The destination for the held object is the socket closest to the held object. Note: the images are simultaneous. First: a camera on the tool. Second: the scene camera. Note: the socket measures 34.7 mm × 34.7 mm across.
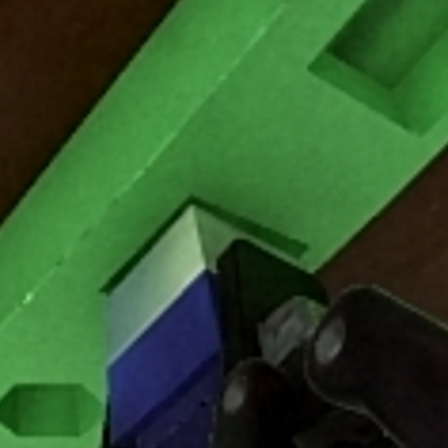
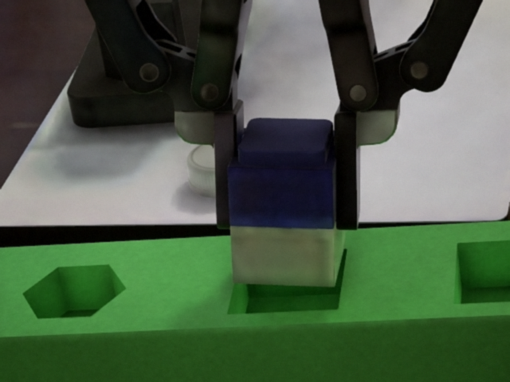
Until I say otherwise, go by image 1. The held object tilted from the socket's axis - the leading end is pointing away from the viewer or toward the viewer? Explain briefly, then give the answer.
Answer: Leading end at (205, 283)
20 mm back along its center line: (219, 349)
If it were straight, that would be at (222, 357)
The difference has a component of 7.6 px toward the viewer
At about 2.71 px/mm, that's 7.6 / 2.71 = 2.8 mm
Its rear end leans asin(2.8 / 20) = 8° that way, so its leading end points away from the viewer
=> away

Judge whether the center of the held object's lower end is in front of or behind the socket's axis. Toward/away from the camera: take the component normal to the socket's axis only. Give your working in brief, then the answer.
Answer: Image 1: leading end at (205, 283), socket at (205, 270)
Image 2: leading end at (290, 262), socket at (288, 280)
Let g be the gap along the axis, d the offset away from image 1's camera, and s the offset to the right in image 1
s ≈ -0.6 mm
In image 1 it looks 2.7 mm out along the axis: 0.77 g + 0.64 d = 2.7
In image 2 it looks 5.5 mm out along the axis: 0.84 g - 0.31 d - 0.44 s = 5.5
Solving: g = 5.4 mm, d = -2.3 mm
=> in front

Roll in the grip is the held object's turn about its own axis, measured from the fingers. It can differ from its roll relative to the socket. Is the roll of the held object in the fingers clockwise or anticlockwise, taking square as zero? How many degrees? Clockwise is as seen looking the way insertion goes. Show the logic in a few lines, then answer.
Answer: Across its leading end, its midline runs from (162, 327) to (251, 234)
Square in the fingers, that would run from (164, 328) to (249, 233)
So it's rolled about 2° clockwise
=> clockwise, 2°

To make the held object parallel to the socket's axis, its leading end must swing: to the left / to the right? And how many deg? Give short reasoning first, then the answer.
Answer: Leading end at (205, 283)
20 mm back along its center line: (219, 349)
If it were straight, that would be at (222, 357)
The difference has a component of 1.5 px to the left
At about 5.11 px/mm, that's 1.5 / 5.11 = 0.3 mm
Its rear end leans asin(0.3 / 20) = 1° that way, so its leading end points to the right
=> left, 1°

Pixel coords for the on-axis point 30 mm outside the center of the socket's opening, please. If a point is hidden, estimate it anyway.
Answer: (231, 381)

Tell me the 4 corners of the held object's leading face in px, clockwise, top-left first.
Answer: (191, 202), (306, 262), (217, 350), (103, 300)

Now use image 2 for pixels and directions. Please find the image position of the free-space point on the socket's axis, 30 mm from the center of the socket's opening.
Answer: (275, 199)

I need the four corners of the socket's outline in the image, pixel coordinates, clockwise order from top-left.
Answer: (241, 253), (347, 248), (338, 309), (226, 314)

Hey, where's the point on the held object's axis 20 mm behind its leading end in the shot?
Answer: (288, 205)

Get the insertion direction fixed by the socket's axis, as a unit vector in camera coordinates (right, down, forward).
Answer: [0.14, 0.86, 0.49]

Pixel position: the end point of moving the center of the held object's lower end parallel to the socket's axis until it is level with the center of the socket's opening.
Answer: (292, 277)

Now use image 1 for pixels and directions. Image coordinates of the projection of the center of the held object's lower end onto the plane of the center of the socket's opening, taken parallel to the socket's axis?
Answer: (201, 265)
